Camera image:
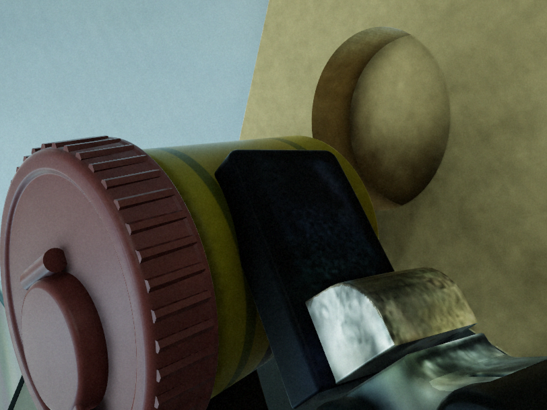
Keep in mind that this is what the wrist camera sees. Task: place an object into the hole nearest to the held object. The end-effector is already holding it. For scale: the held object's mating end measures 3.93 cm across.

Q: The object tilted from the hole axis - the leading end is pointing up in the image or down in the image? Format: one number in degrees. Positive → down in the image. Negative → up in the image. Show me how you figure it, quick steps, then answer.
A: Leading end at (309, 223)
50 mm back along its center line: (89, 297)
If it were straight, that would be at (75, 245)
The difference has a component of 49.9 px down in the image
At about 6.59 px/mm, that's 49.9 / 6.59 = 7.6 mm
Its rear end leans asin(7.6 / 50) = 9° that way, so its leading end points up in the image
Answer: -9

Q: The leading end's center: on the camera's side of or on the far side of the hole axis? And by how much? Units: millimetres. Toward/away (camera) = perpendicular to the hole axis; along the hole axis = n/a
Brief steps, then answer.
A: Leading end at (309, 223), hole at (373, 117)
Gap along the axis ≈ 14.3 mm
Pushed straight in, it lands at (356, 219)
Its miss has a component of 20.5 px away from the camera
Scale that way ≈ 3.28 px/mm
Offset = 20.5 / 3.28 = 6.2 mm
Answer: 6.2 mm to the far side

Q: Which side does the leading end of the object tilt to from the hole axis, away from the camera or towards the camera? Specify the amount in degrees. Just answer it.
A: 5° away

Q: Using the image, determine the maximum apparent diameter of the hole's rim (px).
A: 184

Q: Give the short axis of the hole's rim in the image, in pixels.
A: 138

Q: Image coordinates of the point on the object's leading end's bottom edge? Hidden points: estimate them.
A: (320, 312)

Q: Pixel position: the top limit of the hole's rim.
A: (370, 28)

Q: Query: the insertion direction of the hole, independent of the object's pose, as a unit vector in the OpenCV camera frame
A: [0.76, 0.07, 0.65]

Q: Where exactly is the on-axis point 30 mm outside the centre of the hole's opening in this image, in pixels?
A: (267, 111)

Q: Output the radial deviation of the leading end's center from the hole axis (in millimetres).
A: 23.4
